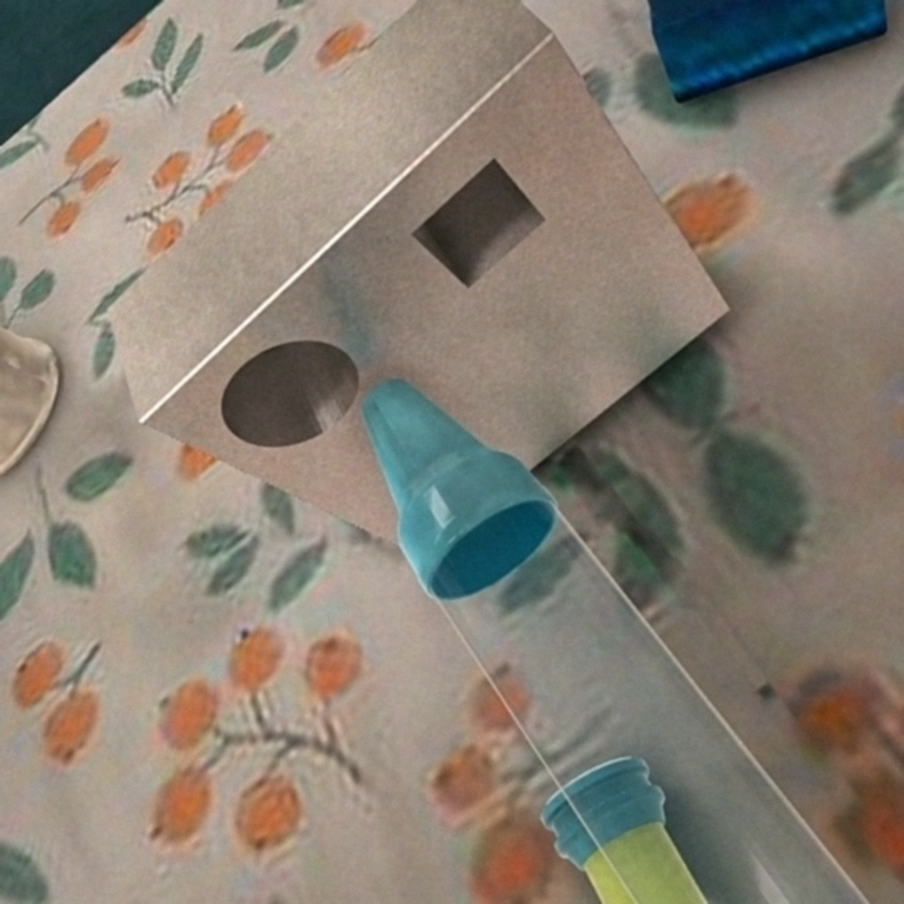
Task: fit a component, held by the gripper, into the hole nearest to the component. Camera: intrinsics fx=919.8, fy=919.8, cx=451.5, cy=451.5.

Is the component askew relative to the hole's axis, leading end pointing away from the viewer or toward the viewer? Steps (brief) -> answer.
If it were straight, the component would be seen about 48° from end-on
It's seen about 55° from end-on
Its tail end leans 55 - 48 = 7° away from the viewer, so its leading end points toward the viewer
=> Toward
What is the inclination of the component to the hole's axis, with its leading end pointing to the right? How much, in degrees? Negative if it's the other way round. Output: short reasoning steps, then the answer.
Leading end at (383, 397)
50 mm back along its center line: (506, 567)
If it were straight, that would be at (475, 571)
The difference has a component of 31.0 px to the right
At about 5.17 px/mm, that's 31.0 / 5.17 = 6.0 mm
Its tail end leans asin(6.0 / 50) = 7° that way, so its leading end points to the left
=> -7
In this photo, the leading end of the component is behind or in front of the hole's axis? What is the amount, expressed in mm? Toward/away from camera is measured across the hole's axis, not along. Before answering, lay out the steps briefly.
Leading end at (383, 397), hole at (291, 396)
Gap along the axis ≈ 8.3 mm
Pushed straight in, it lands at (371, 373)
Its miss has a component of 12.9 px away from the viewer
Scale that way ≈ 3.1 px/mm
Offset = 12.9 / 3.1 = 4.2 mm
=> Behind, 4.2 mm
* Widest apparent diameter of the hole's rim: 142 px
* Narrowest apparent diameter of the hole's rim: 99 px
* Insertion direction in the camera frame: [-0.39, -0.70, 0.60]
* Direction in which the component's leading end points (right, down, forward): [-0.52, -0.70, 0.50]
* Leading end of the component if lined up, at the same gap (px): (302, 421)
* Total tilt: 9°
